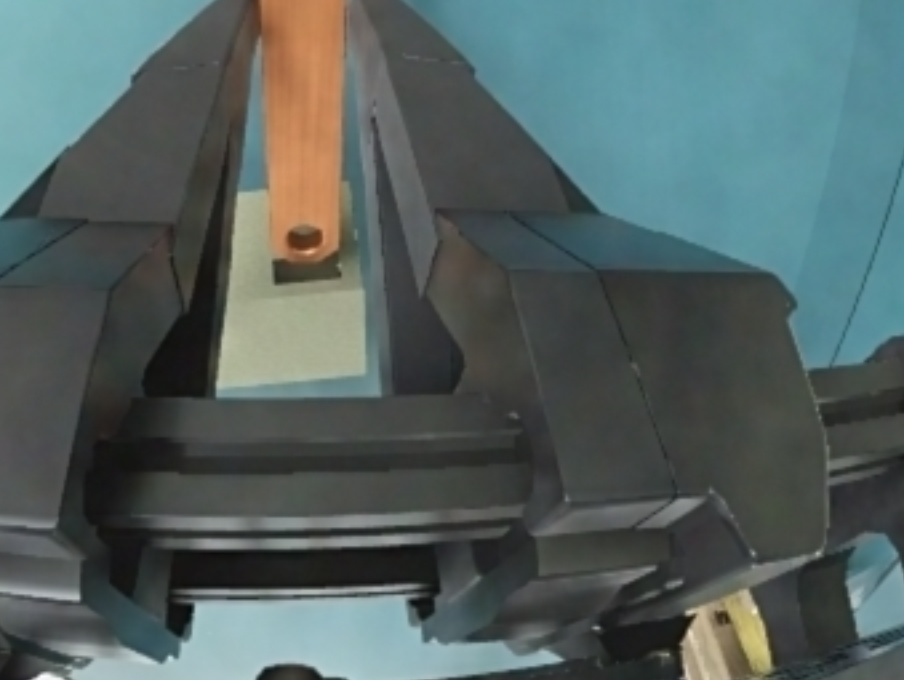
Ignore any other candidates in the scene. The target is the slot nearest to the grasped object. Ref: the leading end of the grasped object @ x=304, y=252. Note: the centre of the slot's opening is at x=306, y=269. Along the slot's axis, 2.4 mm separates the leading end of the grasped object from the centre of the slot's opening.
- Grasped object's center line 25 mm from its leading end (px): x=303, y=162
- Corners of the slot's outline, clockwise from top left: x=272, y=259, x=338, y=252, x=341, y=278, x=273, y=285
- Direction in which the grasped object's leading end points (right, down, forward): [-0.02, 0.67, 0.74]
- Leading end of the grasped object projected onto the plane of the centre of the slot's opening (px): x=305, y=258
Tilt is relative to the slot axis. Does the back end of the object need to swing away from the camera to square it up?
No
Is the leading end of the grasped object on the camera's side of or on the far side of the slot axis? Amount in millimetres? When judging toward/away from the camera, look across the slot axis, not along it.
2.6 mm to the far side
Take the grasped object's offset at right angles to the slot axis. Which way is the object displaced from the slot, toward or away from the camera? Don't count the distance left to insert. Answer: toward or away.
away
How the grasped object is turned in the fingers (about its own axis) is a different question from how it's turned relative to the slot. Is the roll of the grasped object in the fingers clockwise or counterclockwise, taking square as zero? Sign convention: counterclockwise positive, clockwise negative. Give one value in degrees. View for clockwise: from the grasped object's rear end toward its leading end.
0
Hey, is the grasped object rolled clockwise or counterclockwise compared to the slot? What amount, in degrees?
2° clockwise
